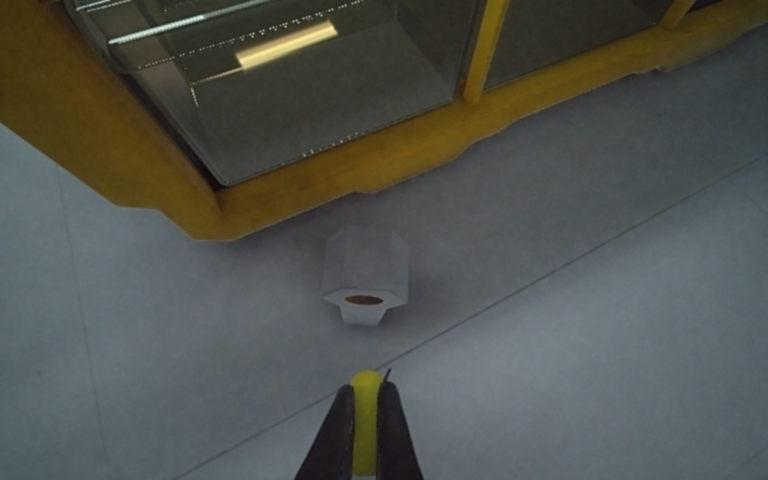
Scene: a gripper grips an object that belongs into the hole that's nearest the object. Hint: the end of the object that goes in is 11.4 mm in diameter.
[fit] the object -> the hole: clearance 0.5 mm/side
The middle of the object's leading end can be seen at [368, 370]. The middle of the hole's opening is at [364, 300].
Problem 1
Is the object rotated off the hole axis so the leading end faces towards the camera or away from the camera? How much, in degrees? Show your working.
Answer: If it were straight, the object would be seen about 86° from end-on
It's seen about 93° from end-on
Its back end leans 93 - 86 = 7° away from the camera, so its leading end points towards the camera
Answer: 7° towards
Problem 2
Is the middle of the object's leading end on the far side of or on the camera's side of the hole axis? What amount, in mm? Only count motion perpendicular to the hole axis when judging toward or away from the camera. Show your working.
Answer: Leading end at [368, 370], hole at [364, 300]
Gap along the axis ≈ 20.9 mm
Pushed straight in, it lands at [372, 298]
Its miss has a component of 2.3 px towards the camera
Scale that way ≈ 0.81 px/mm
Offset = 2.3 / 0.81 = 2.8 mm
Answer: 2.8 mm to the camera's side
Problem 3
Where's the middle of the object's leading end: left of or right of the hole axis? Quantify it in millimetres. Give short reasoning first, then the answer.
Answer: Leading end at [368, 370], hole at [364, 300]
Gap along the axis ≈ 20.9 mm
Pushed straight in, it lands at [372, 298]
Its miss has a component of 8.5 px right
Scale that way ≈ 3.19 px/mm
Offset = 8.5 / 3.19 = 2.7 mm
Answer: 2.7 mm right
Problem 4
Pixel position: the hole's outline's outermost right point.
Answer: [383, 301]
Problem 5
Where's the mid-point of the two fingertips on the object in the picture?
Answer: [367, 397]
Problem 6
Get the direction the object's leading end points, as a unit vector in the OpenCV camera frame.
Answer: [0.04, -0.95, 0.30]
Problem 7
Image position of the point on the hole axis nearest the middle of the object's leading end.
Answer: [359, 370]
